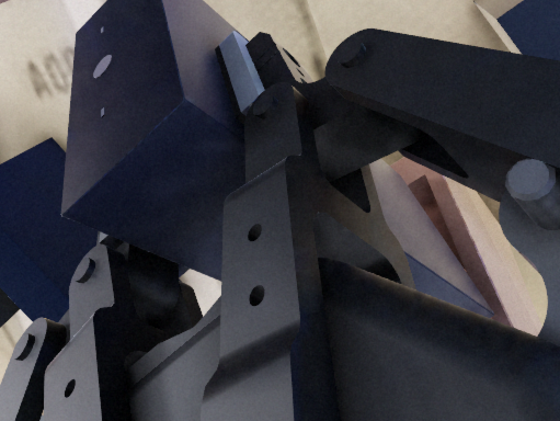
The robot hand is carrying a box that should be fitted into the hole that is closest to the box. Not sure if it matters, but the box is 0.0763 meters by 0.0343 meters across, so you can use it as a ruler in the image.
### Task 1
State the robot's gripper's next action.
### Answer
Tilt the box's tail end 7° away from the viewer, pivoting on its leading end. Turn it 9° clockwise, as seen from its tail end. Shift the box 2.3 mm away from the viewer. Then push it straight in.
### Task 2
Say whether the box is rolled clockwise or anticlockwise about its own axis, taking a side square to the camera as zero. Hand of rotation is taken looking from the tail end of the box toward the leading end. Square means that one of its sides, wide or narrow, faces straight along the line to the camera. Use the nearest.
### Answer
Clockwise
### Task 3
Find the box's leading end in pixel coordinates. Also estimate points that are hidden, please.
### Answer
(409, 258)
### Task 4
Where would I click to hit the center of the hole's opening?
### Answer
(414, 262)
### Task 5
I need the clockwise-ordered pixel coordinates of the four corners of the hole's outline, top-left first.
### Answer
(361, 213), (425, 174), (491, 332), (402, 372)
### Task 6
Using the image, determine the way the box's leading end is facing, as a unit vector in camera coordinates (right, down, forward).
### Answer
[0.61, 0.49, 0.62]
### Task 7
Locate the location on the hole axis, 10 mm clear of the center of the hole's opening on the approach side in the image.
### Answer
(402, 252)
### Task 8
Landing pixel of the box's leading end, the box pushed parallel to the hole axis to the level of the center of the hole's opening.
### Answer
(418, 265)
